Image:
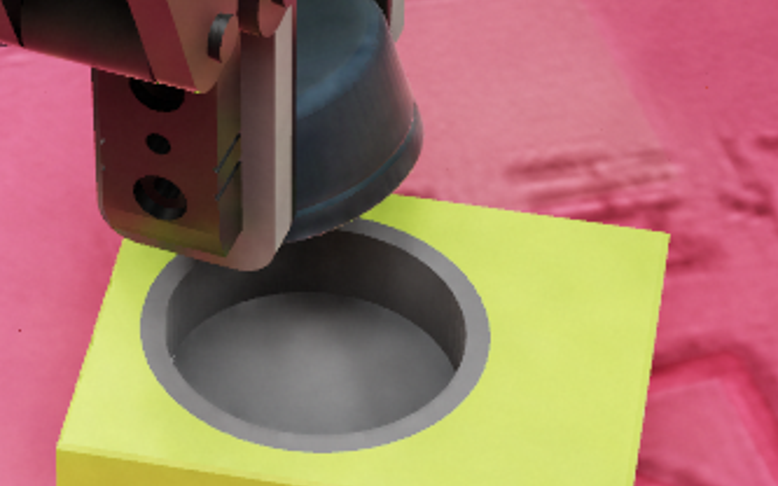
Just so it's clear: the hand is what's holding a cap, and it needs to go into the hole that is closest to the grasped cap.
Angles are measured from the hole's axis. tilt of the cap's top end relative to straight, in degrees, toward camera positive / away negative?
-5°

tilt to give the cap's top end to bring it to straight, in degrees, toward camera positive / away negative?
+5°

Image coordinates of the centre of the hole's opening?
[315, 328]

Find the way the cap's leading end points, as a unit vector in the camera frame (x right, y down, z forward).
[0.28, 0.79, 0.55]

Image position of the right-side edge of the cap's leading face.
[426, 138]

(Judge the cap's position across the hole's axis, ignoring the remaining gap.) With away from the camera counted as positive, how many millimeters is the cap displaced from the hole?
17 mm

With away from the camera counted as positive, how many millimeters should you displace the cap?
-17 mm

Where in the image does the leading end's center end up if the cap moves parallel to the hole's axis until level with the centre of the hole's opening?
[294, 230]

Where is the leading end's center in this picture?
[297, 165]

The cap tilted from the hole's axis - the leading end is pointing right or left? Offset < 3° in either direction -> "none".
right

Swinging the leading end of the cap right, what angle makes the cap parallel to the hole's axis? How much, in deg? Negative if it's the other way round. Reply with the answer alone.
-18

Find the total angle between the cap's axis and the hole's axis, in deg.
19°

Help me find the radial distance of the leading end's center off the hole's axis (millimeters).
17 mm
